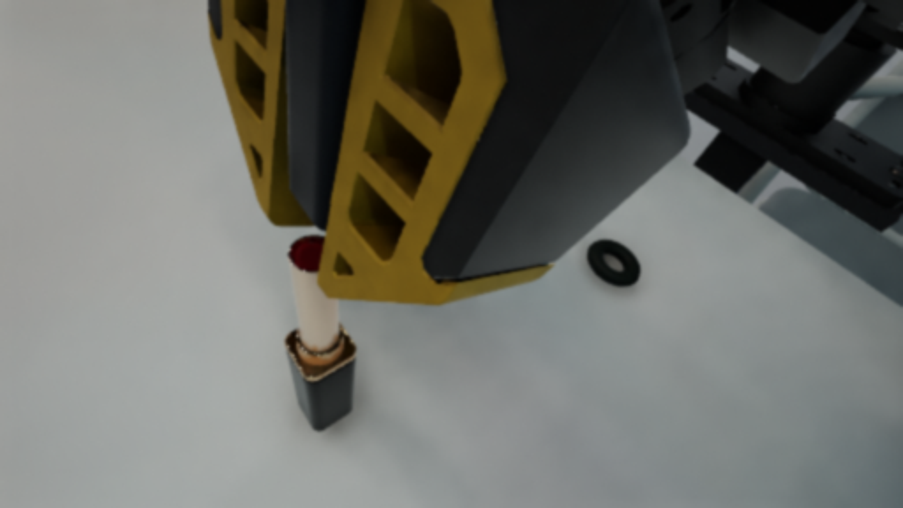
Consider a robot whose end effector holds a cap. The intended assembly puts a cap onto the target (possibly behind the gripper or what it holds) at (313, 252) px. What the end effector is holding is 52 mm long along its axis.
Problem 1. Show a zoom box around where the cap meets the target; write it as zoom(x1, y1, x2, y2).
zoom(140, 20, 520, 400)
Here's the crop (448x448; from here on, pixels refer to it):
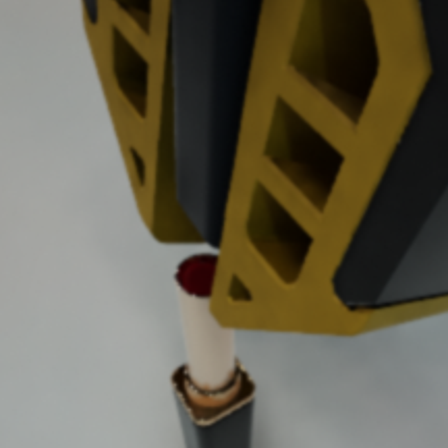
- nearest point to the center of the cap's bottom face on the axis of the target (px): x=201, y=239

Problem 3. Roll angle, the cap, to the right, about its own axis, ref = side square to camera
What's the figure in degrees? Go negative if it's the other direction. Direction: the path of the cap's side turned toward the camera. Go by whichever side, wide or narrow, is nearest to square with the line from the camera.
32
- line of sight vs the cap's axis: 46°
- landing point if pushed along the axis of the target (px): x=235, y=243
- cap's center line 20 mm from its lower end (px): x=246, y=96
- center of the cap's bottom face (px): x=235, y=208

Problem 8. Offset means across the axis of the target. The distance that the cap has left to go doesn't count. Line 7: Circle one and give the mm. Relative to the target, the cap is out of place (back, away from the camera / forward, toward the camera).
Back, away from the camera, 6.4 mm

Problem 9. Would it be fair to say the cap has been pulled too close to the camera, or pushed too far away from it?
pushed
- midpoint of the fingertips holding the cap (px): x=203, y=278
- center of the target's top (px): x=204, y=274
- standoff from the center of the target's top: 8.6 mm
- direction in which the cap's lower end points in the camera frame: [-0.26, 0.62, 0.74]
